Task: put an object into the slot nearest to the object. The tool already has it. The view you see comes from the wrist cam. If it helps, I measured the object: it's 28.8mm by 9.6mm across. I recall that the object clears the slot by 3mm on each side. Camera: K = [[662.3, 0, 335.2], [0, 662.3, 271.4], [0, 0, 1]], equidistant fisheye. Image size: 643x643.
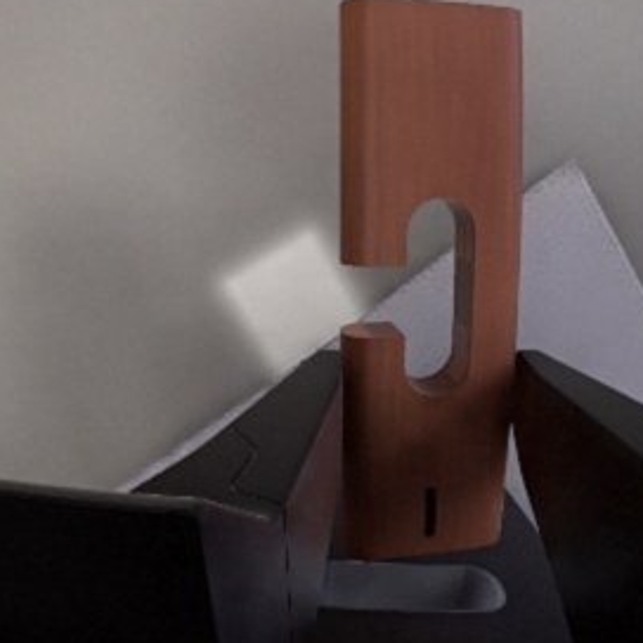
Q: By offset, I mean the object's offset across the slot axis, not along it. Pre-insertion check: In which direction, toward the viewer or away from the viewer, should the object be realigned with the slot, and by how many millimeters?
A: Toward the viewer, 3 mm
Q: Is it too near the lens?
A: No
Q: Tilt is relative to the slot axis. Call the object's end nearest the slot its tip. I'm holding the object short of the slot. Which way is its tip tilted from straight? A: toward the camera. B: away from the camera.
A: B
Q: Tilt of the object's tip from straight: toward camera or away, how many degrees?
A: Away, 6.0°
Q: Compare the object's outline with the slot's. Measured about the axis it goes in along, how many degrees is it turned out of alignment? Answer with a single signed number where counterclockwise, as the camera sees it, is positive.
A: +5.9 degrees
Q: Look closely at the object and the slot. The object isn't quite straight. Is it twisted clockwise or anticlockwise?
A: anticlockwise
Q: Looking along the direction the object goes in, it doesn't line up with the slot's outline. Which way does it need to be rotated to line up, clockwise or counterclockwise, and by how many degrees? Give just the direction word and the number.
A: clockwise 5.9
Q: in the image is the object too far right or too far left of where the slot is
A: too far right
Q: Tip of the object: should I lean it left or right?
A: Left.
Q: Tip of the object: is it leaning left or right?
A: Right.
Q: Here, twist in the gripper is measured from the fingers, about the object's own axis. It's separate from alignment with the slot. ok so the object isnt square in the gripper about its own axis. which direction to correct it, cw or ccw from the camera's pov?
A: cw
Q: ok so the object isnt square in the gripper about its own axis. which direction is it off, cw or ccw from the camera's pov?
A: ccw
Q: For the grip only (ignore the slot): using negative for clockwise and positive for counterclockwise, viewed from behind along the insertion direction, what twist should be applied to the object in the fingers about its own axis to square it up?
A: -9.4°
